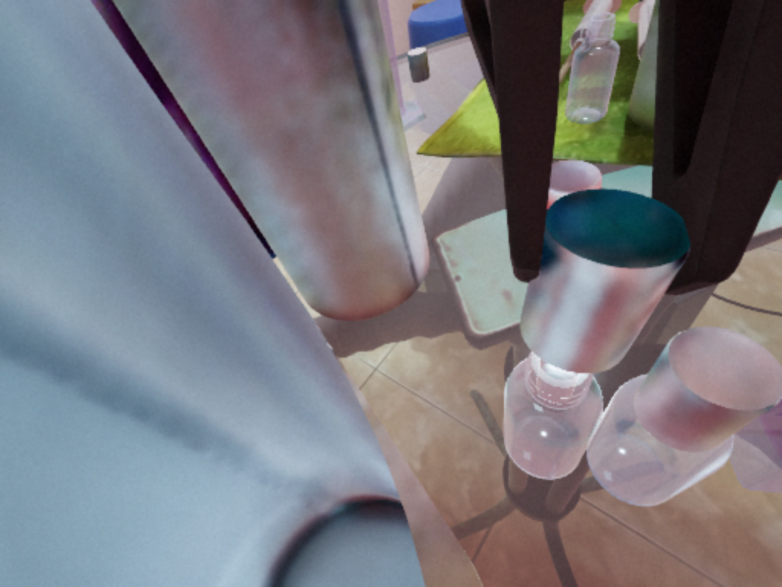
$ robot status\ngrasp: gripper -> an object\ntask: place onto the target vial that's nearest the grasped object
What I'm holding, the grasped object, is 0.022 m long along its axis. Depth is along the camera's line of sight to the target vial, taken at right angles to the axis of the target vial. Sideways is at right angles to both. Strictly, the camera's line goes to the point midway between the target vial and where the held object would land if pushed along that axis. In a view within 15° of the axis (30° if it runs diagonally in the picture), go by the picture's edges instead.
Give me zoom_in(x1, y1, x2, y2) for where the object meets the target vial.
zoom_in(392, 140, 782, 530)
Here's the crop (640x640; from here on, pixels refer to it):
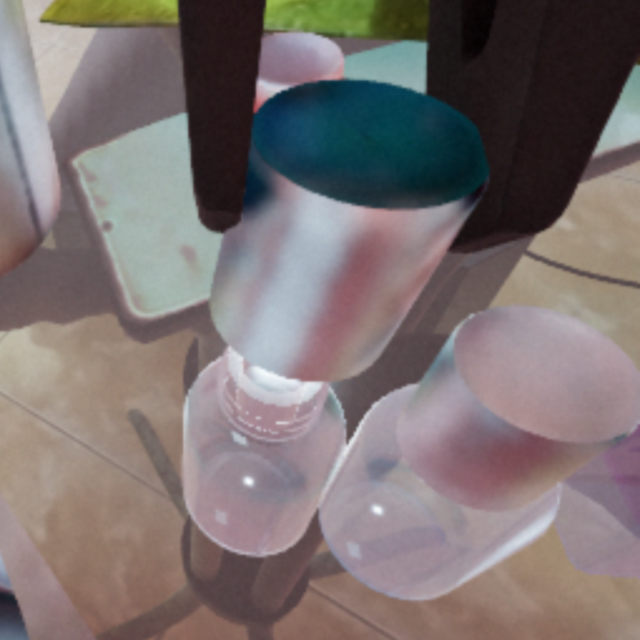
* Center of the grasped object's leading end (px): (294, 311)
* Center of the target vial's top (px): (275, 364)
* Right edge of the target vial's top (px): (326, 378)
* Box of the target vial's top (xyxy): [226, 325, 327, 407]
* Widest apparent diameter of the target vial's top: 103 px
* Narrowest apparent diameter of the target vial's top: 79 px
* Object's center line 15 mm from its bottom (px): (338, 202)
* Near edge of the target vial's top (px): (265, 404)
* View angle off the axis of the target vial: 31°
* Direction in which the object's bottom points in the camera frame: [0.10, 0.68, 0.72]
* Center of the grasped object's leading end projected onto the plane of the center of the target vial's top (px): (270, 407)
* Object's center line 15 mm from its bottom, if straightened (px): (319, 210)
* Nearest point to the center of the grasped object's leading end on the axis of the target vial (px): (299, 262)
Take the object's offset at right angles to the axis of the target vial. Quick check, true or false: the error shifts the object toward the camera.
True
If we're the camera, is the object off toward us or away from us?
toward us
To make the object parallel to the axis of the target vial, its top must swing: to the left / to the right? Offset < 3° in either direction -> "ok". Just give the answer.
Left
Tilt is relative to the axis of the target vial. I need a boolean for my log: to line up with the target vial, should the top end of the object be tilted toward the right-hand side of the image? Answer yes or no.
no
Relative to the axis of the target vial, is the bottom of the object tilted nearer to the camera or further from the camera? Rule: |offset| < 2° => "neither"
Nearer
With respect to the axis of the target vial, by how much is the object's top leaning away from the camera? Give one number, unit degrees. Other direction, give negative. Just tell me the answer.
5
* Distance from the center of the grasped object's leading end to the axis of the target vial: 6.4 mm
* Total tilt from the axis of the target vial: 7°
